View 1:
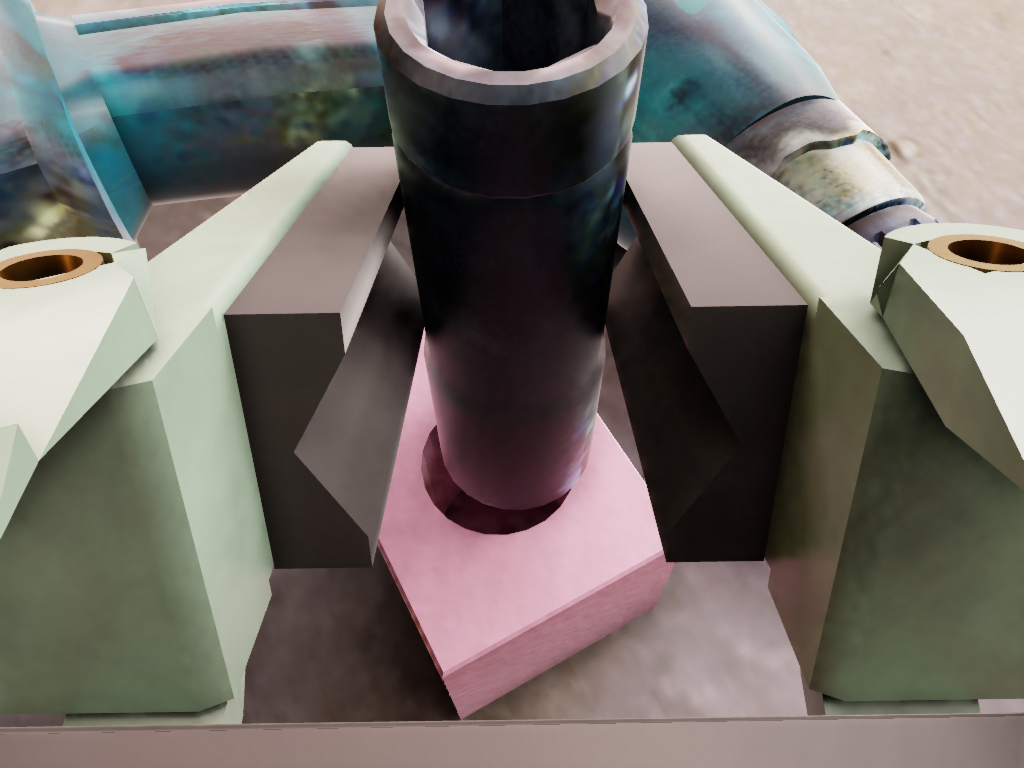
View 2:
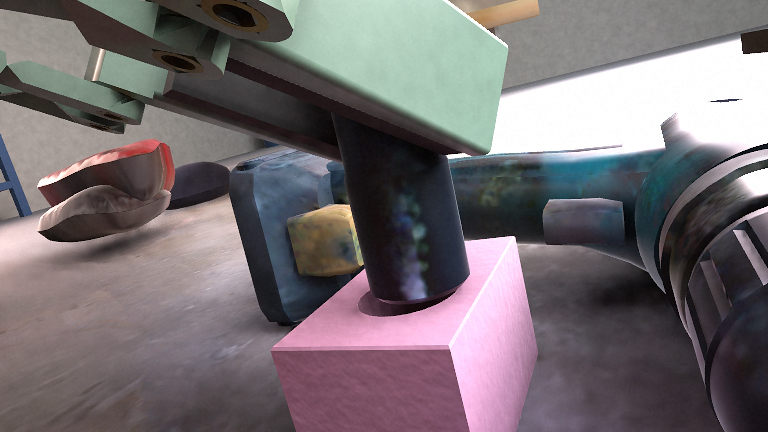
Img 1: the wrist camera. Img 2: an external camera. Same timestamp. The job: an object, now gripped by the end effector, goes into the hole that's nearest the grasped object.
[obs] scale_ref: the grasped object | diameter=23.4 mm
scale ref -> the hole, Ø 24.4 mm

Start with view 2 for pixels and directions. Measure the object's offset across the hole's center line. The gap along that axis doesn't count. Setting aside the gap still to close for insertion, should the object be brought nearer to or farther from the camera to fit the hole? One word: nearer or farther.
farther
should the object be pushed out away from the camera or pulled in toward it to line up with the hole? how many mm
pushed out away from the camera, 1.0 mm
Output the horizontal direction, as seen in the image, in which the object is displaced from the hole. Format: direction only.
right
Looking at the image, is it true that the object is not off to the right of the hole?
No
